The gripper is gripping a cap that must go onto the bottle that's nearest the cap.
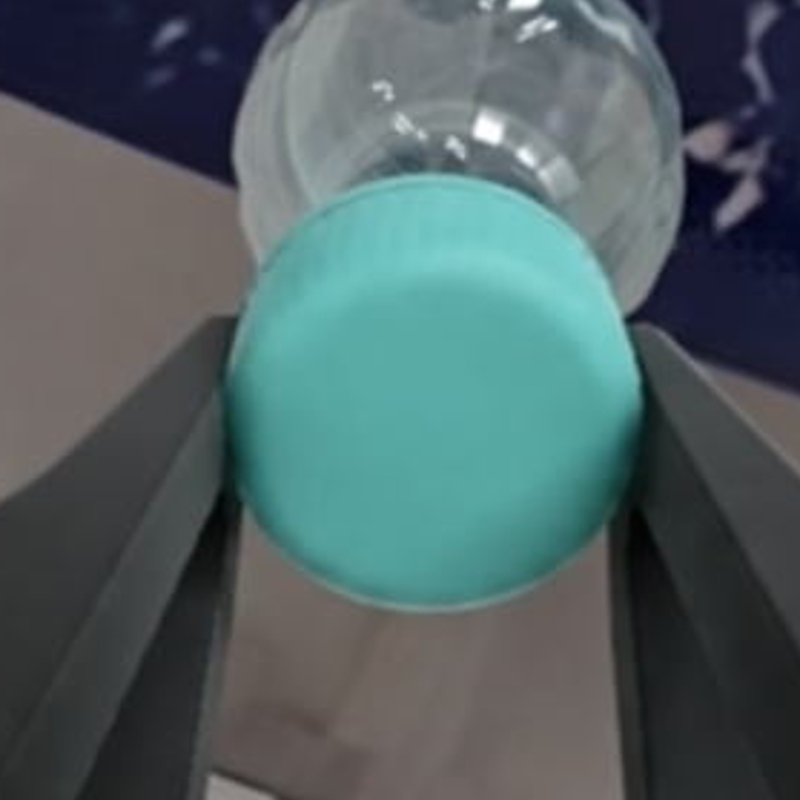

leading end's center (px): (429, 357)
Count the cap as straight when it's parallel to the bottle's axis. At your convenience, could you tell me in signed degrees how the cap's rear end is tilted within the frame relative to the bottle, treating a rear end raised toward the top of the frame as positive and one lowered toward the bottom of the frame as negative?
-4°
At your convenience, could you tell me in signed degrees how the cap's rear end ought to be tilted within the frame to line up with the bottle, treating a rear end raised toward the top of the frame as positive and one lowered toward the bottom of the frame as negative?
+4°
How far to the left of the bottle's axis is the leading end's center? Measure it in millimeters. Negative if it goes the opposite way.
-0.2
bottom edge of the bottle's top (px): (443, 391)
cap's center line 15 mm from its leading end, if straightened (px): (418, 422)
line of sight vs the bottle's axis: 14°
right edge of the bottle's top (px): (596, 250)
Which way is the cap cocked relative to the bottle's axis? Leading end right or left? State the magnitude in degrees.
left, 4°
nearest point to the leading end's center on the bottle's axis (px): (427, 356)
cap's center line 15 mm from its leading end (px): (433, 435)
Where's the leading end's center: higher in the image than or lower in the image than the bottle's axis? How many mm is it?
0.0 mm
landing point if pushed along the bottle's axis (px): (447, 249)
